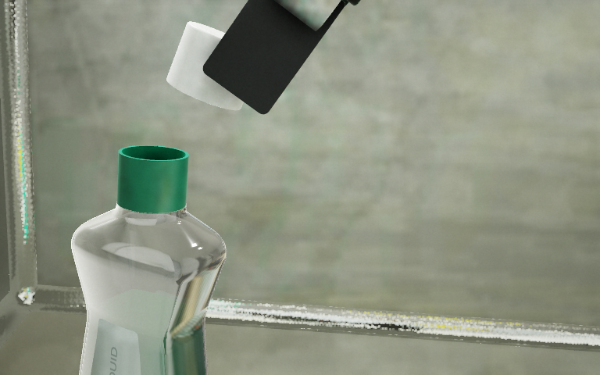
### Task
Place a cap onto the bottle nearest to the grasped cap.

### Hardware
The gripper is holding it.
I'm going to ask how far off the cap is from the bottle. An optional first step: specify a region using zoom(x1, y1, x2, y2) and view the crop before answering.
zoom(30, 0, 300, 270)
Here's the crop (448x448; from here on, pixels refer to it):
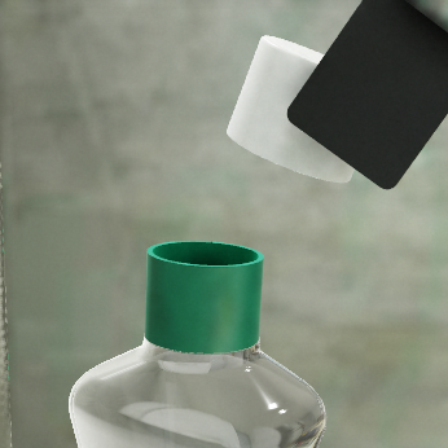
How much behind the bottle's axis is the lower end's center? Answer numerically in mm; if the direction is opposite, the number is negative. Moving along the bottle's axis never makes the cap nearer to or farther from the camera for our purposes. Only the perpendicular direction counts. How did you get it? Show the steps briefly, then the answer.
Lower end at (289, 156), bottle at (206, 253)
Gap along the axis ≈ 17.7 mm
Pushed straight on, it lands at (283, 252)
Its miss has a component of 5.2 px away from the viewer
Scale that way ≈ 1.22 px/mm
Offset = 5.2 / 1.22 = 4.3 mm
Answer: 4.3
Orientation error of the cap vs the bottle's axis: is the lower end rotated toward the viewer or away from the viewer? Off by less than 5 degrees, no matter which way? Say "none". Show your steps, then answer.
If it were straight, the cap would be seen about 83° from end-on
It's seen about 80° from end-on
Its tail end leans 83 - 80 = 3° toward the viewer, so its lower end points away from the viewer
Answer: none
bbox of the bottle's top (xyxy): [146, 240, 263, 266]
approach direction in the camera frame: [-0.10, 0.96, 0.26]
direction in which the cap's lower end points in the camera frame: [-0.39, 0.89, 0.25]
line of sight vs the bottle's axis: 77 degrees
